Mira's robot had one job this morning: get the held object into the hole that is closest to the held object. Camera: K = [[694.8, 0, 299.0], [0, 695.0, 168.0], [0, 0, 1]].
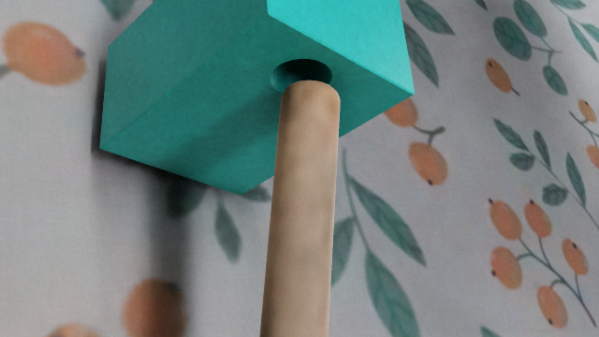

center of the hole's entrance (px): (300, 78)
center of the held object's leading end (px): (311, 86)
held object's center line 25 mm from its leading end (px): (305, 173)
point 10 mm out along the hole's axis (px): (303, 109)
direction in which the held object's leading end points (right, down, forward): [0.07, -0.92, 0.38]
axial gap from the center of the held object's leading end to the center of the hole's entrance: 1.3 mm
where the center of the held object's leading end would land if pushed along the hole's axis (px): (311, 82)

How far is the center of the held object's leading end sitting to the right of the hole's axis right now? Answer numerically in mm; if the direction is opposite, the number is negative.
2.7

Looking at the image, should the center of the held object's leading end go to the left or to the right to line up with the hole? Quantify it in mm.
2.7 mm left

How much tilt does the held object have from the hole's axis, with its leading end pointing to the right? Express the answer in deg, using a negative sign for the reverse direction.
7.9

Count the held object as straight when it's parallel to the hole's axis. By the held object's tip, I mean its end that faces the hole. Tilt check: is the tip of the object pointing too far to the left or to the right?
right

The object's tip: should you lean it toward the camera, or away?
away

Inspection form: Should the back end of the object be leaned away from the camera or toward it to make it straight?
The back end should be leaned 5.8° toward the camera.

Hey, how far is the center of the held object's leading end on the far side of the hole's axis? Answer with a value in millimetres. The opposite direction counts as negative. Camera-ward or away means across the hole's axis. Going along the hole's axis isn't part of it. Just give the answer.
2.5

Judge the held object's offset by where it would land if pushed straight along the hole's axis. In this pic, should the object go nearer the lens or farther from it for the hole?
Nearer
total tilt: 9.8 degrees
